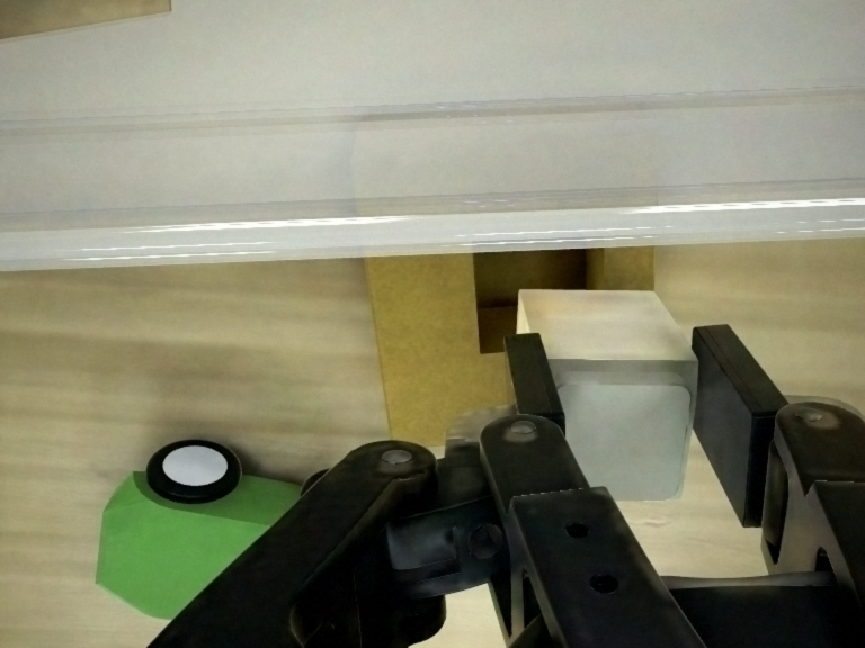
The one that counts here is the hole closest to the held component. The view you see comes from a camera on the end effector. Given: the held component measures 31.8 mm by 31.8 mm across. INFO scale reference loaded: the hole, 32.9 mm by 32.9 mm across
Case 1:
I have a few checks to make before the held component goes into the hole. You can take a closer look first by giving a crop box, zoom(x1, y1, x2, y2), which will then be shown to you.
zoom(410, 180, 800, 570)
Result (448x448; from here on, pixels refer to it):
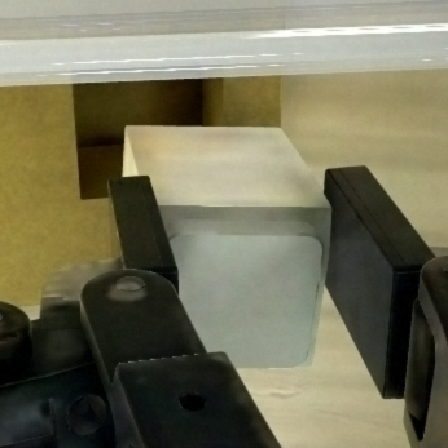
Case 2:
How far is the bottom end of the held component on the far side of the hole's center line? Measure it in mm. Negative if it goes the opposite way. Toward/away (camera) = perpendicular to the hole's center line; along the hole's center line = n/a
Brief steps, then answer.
Leading end at (196, 196), hole at (149, 131)
Gap along the axis ≈ 18.1 mm
Pushed straight in, it lands at (183, 155)
Its miss has a component of 33.4 px farther from the camera
Scale that way ≈ 3.87 px/mm
Offset = 33.4 / 3.87 = 8.6 mm
Final answer: 8.6
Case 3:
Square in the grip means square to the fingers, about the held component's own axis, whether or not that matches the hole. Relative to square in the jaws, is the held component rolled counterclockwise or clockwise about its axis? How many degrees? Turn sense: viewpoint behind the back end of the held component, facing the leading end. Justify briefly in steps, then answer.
Across its leading end, its midline runs from (121, 195) to (272, 197)
Square in the fingers, that would run from (120, 201) to (272, 191)
So it's rolled about 5° clockwise
Final answer: Clockwise, 5°
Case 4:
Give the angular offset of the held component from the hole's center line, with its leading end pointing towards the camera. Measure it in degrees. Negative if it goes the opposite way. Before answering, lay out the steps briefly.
Leading end at (196, 196)
30 mm back along its center line: (223, 265)
If it were straight, that would be at (224, 280)
The difference has a component of 13.8 px closer to the camera
At about 4.43 px/mm, that's 13.8 / 4.43 = 3.1 mm
Its back end leans asin(3.1 / 30) = 6° that way, so its leading end points farther from the camera
Final answer: -6
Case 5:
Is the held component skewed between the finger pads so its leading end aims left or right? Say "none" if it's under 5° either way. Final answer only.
none
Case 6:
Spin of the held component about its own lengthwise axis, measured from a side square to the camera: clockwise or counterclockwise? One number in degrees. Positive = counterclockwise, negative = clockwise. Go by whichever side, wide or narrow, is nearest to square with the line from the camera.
-23
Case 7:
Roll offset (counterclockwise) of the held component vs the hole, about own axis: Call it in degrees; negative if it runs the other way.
-6
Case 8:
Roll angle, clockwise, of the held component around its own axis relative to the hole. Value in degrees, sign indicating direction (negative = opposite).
6
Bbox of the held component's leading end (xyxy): [117, 124, 281, 263]
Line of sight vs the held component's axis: 27°
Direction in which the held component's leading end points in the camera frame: [0.01, -0.39, 0.92]
